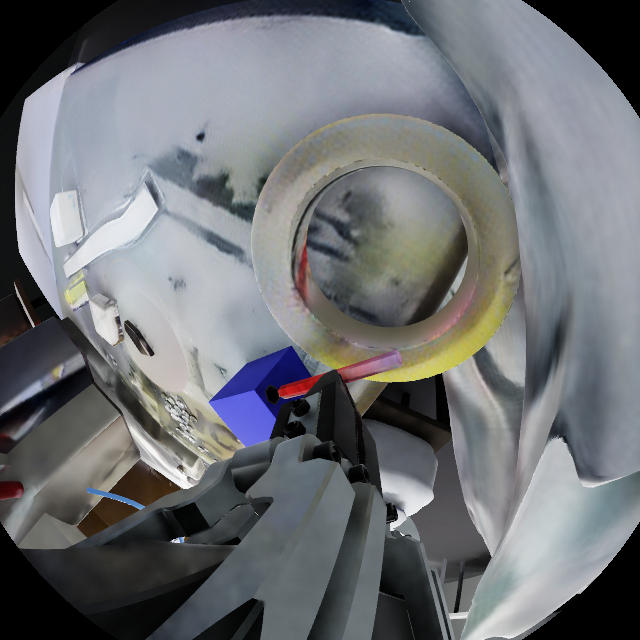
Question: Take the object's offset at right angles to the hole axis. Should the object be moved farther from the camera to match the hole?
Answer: No
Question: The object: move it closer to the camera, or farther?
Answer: Closer
